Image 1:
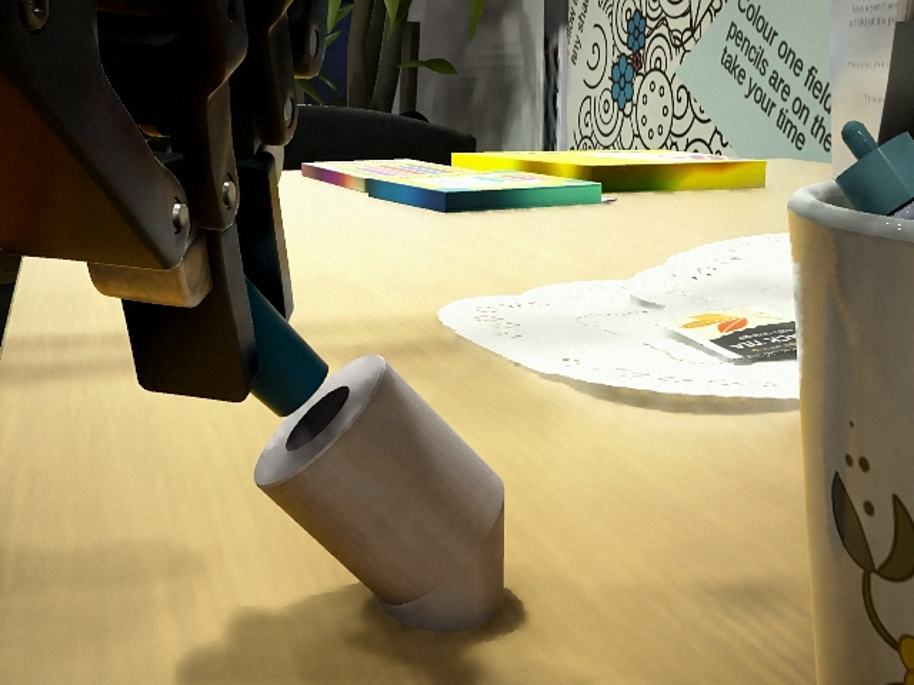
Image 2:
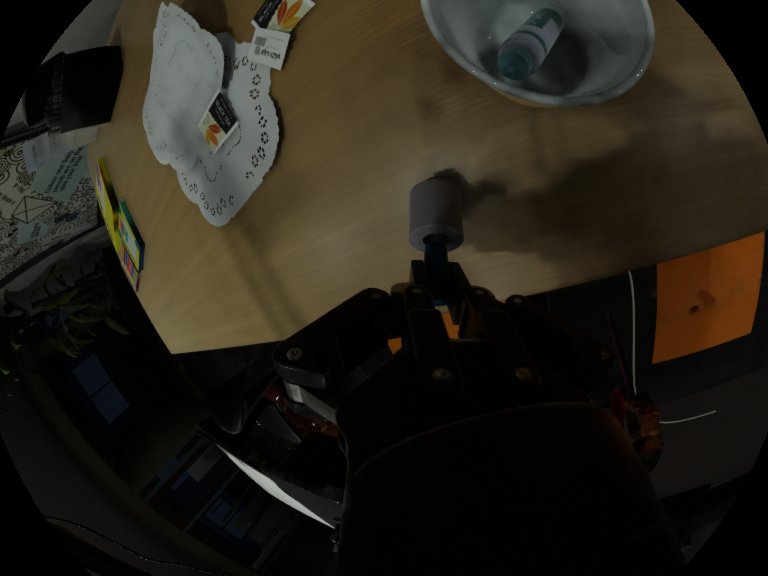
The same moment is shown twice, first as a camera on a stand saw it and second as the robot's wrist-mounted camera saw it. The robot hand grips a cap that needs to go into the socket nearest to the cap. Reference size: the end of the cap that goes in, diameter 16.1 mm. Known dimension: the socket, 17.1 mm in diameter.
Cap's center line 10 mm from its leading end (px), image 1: (267, 357)
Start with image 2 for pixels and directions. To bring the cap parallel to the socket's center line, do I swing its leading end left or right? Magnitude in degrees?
Left, 0.5 degrees
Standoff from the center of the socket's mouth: 5.7 mm
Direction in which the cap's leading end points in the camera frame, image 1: [0.67, 0.68, 0.30]
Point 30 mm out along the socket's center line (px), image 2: (437, 284)
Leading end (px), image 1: (304, 392)
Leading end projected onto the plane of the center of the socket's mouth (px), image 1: (324, 411)
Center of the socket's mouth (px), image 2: (436, 240)
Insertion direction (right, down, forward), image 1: [0.65, 0.69, 0.32]
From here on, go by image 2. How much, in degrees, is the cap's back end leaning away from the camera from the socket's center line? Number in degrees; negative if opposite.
1.2
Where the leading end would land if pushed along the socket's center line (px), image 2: (435, 238)
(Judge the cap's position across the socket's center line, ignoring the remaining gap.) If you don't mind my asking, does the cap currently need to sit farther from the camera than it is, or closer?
farther
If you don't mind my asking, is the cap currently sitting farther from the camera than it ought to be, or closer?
closer
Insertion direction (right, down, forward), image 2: [0.06, -0.93, 0.36]
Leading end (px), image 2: (435, 246)
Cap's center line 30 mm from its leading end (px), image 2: (436, 293)
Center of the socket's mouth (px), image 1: (317, 417)
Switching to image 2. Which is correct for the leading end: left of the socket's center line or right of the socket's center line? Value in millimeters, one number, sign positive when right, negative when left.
-0.3
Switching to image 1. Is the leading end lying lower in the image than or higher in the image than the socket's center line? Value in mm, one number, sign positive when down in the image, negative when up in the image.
-1.9
